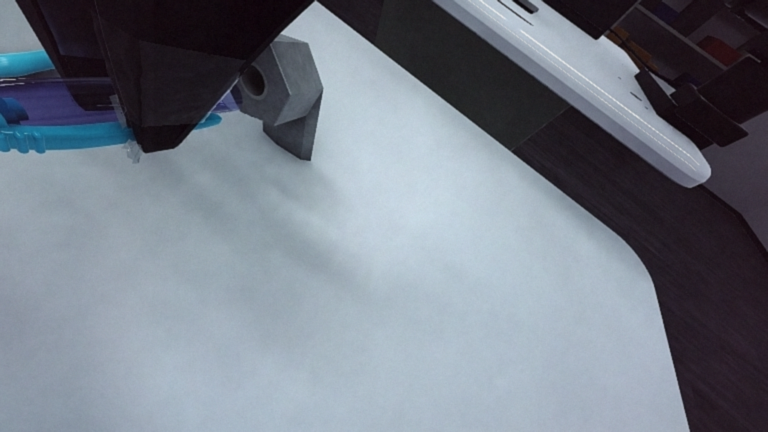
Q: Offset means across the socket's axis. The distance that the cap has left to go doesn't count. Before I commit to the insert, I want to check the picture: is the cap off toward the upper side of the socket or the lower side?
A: It's off toward the lower side in the picture.

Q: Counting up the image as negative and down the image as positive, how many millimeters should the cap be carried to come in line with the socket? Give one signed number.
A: -4 mm

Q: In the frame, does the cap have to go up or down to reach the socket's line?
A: It has to go up in the frame.

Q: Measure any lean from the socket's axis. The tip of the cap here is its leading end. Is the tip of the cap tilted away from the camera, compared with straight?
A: Yes

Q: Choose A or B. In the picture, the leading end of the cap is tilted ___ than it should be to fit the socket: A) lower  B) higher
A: A

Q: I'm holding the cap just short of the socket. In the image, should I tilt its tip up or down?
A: Up

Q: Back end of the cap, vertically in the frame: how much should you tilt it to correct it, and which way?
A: 4°, down

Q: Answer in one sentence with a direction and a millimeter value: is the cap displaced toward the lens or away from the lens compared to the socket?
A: It is displaced 7 mm toward the lens.
